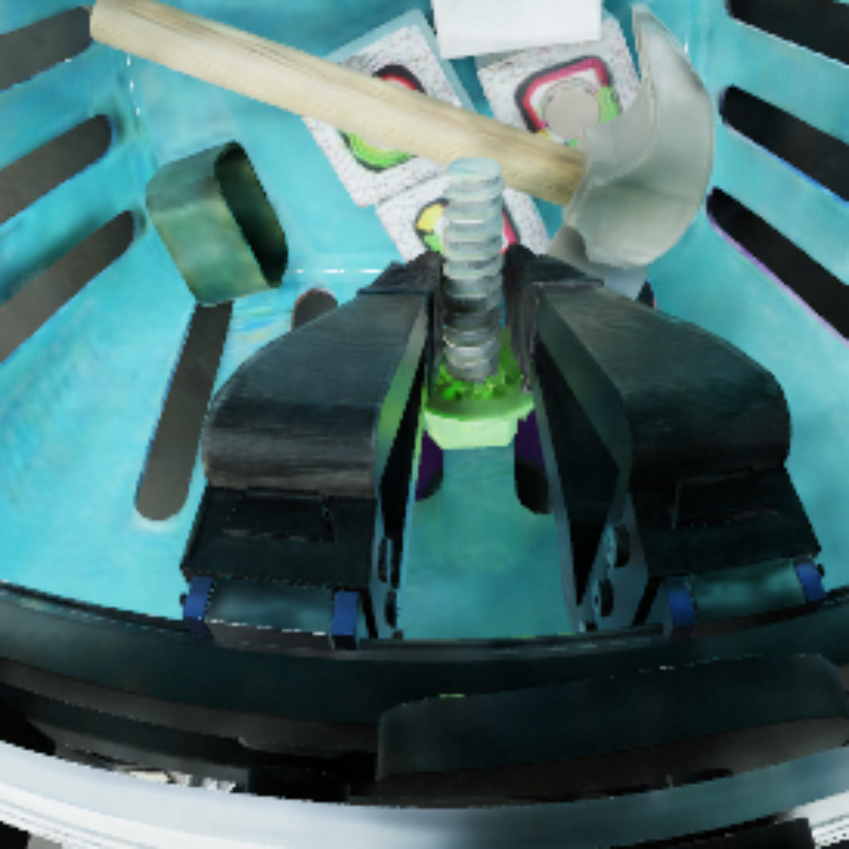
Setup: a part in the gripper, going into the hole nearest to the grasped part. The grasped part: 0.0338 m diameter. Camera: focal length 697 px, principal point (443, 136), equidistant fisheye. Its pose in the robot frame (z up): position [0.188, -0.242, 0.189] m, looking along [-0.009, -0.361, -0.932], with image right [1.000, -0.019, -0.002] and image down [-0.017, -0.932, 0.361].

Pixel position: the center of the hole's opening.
(493, 501)
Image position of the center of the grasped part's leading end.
(471, 412)
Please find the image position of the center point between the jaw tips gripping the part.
(473, 264)
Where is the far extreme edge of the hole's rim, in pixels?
(493, 457)
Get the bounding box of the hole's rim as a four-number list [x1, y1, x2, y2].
[431, 457, 554, 549]
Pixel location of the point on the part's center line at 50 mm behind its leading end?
(473, 209)
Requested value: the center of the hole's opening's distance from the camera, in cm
21.1 cm
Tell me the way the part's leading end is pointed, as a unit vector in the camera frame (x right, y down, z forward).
[0.01, 0.95, 0.32]
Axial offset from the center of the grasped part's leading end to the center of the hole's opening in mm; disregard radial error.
54.4 mm
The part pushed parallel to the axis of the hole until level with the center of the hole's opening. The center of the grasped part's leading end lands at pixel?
(469, 549)
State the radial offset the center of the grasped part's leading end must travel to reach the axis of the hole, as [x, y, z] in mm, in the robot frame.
[7.1, 0.0, -17.6]
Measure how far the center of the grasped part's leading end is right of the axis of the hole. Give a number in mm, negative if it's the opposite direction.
-6.1
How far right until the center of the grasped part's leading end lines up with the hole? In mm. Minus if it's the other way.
6.1
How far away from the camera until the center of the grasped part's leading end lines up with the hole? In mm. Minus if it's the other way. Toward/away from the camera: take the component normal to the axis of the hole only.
18.0
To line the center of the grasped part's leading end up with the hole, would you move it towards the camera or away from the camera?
Away
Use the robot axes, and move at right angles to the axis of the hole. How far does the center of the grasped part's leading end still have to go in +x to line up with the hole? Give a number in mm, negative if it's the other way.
7.1
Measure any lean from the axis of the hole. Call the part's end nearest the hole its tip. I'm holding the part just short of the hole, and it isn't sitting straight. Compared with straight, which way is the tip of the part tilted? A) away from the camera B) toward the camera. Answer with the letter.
B
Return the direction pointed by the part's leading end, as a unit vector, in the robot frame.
[-0.01, -1.00, 0.04]
